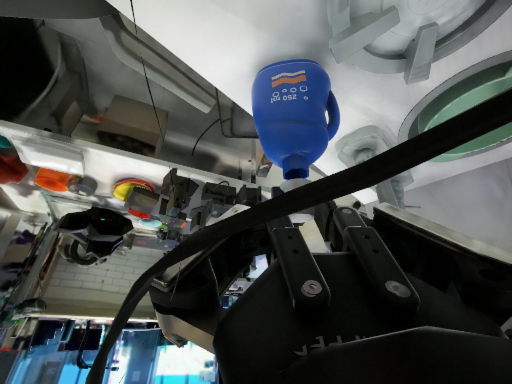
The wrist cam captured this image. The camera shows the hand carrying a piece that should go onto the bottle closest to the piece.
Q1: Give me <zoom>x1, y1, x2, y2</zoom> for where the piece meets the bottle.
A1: <zoom>250, 140, 360, 250</zoom>
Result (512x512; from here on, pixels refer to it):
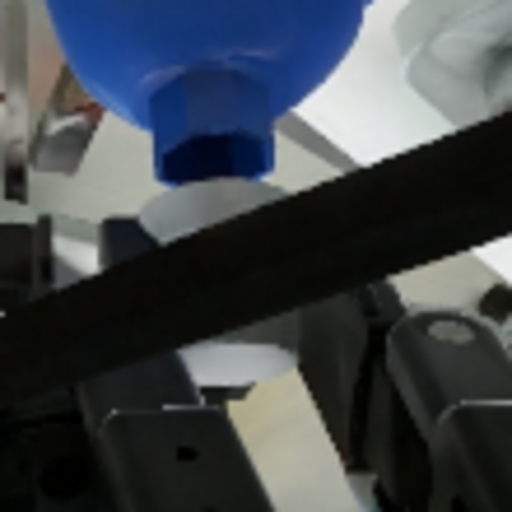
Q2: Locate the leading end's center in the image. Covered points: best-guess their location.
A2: [220, 215]
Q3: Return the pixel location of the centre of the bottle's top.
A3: [214, 163]
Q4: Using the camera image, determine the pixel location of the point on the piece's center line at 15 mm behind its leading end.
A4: [228, 310]
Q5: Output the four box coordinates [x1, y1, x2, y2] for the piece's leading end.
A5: [136, 175, 306, 250]
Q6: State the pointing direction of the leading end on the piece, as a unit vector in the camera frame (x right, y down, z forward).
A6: [0.00, -0.91, 0.41]
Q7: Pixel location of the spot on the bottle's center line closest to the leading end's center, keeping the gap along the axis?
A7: [220, 229]
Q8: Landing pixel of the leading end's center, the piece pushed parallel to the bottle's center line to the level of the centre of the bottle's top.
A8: [214, 149]
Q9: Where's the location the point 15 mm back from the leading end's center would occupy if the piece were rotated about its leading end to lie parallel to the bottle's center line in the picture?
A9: [229, 305]
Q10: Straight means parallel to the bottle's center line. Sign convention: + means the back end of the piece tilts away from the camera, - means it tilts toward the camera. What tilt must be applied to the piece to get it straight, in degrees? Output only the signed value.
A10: -6
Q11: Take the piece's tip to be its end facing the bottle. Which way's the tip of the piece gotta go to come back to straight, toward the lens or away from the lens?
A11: Away
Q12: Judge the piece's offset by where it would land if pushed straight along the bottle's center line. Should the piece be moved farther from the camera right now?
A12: Yes
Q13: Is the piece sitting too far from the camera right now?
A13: No
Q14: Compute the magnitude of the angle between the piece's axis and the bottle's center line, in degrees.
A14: 6
